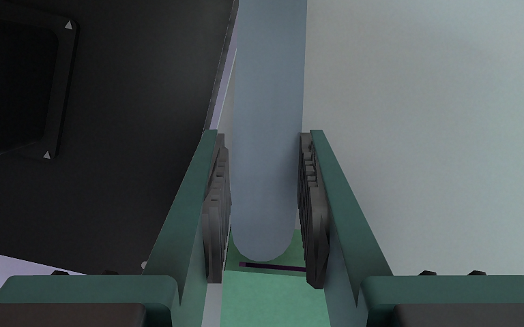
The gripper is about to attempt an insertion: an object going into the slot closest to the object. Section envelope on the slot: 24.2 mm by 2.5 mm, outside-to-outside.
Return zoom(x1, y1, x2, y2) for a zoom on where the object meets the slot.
zoom(110, 0, 390, 280)
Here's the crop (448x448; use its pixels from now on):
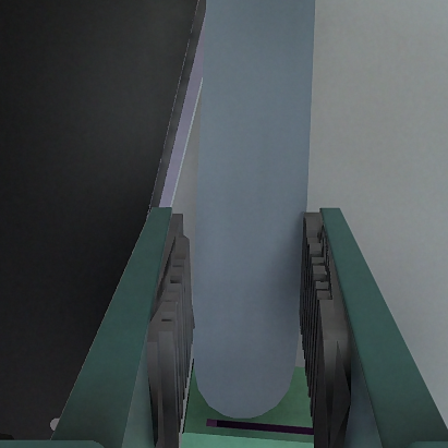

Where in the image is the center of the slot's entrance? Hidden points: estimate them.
(266, 427)

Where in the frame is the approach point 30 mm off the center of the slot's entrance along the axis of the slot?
(280, 318)

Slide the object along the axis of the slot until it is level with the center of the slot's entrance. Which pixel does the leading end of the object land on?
(241, 425)

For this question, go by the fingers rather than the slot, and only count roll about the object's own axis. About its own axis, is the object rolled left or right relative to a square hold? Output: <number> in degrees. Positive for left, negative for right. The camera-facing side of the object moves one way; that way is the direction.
-2

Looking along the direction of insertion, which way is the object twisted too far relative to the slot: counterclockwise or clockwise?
counterclockwise

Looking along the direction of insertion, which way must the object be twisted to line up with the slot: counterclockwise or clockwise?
clockwise

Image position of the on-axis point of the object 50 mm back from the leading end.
(250, 235)

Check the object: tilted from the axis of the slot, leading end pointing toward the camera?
no

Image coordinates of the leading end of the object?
(242, 415)

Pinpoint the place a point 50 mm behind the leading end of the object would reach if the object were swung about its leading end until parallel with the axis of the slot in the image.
(264, 220)

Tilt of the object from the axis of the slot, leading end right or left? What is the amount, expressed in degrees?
right, 3°
